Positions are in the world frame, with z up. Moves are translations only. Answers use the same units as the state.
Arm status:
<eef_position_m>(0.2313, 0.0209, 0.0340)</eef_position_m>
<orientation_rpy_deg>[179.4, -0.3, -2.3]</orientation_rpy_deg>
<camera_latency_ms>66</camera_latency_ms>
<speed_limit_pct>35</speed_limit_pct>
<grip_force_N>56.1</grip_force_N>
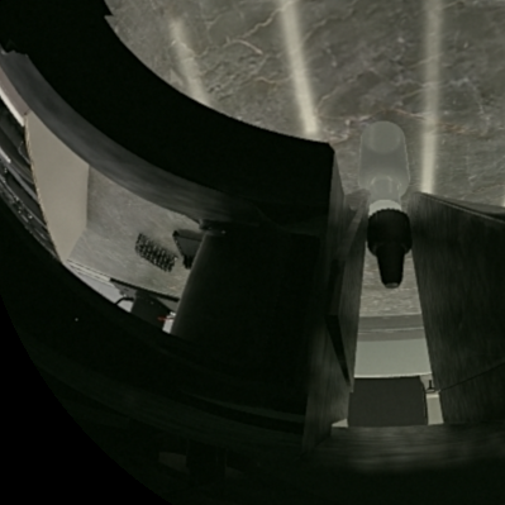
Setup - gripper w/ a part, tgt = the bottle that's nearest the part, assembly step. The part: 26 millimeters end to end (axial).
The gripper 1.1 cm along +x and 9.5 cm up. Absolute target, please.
(0.2423, 0.0209, 0.1290)

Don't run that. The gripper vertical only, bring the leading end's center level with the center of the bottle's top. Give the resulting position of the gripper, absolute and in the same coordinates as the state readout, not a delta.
(0.2313, 0.0209, 0.0327)
